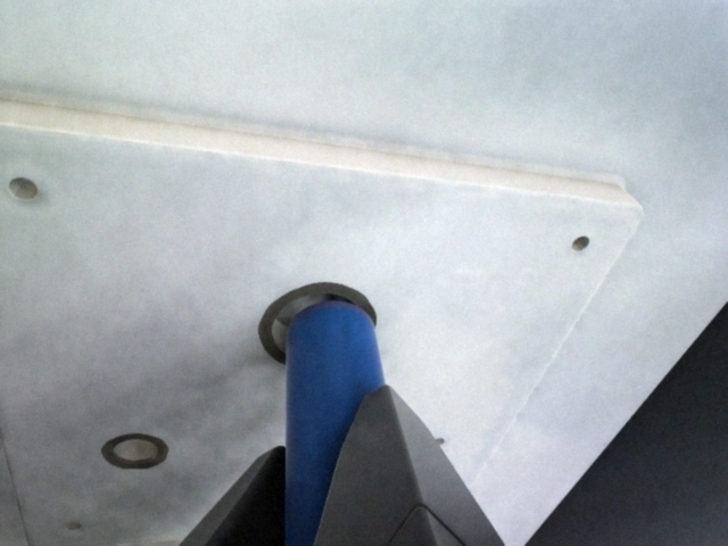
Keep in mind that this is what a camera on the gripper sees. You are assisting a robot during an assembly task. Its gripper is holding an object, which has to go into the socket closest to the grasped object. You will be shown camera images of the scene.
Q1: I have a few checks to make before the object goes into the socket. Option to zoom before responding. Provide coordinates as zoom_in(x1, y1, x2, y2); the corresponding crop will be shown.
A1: zoom_in(190, 240, 440, 490)
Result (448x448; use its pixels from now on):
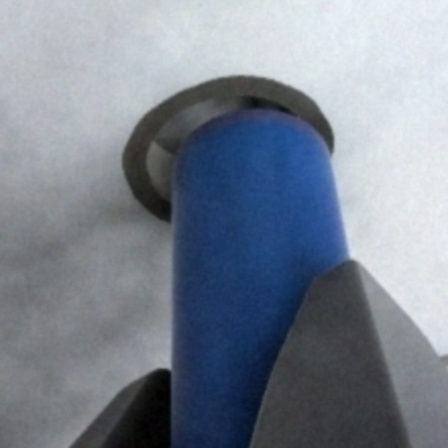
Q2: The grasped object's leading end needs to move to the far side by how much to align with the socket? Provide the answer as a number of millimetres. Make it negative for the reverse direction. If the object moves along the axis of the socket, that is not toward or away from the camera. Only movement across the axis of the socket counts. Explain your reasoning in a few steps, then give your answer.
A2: Leading end at (252, 168), socket at (229, 158)
Gap along the axis ≈ 2.6 mm
Pushed straight in, it lands at (248, 150)
Its miss has a component of 4.0 px to the near side
Scale that way ≈ 6.84 px/mm
Offset = 4.0 / 6.84 = 0.6 mm
Final answer: 0.6
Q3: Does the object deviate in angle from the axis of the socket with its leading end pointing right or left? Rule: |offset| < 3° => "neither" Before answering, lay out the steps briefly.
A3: Leading end at (252, 168)
20 mm back along its center line: (267, 324)
If it were straight, that would be at (285, 333)
The difference has a component of 16.6 px left
At about 11.77 px/mm, that's 16.6 / 11.77 = 1.4 mm
Its back end leans asin(1.4 / 20) = 4° that way, so its leading end points right
Final answer: Right
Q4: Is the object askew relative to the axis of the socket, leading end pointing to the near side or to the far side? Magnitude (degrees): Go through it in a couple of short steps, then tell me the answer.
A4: If it were straight, the object would be seen about 46° from end-on
It's seen about 41° from end-on
Its back end leans 46 - 41 = 5° to the near side, so its leading end points to the far side
Final answer: Far side, 5°
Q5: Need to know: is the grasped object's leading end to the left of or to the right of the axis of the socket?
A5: Right
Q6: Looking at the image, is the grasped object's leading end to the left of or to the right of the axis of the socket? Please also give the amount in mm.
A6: Right, 2.0 mm
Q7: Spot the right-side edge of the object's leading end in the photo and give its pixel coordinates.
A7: (330, 156)
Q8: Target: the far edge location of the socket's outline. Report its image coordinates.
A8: (241, 212)
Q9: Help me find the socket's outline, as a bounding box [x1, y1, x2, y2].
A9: [146, 95, 311, 214]
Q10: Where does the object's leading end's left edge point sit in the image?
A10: (173, 180)
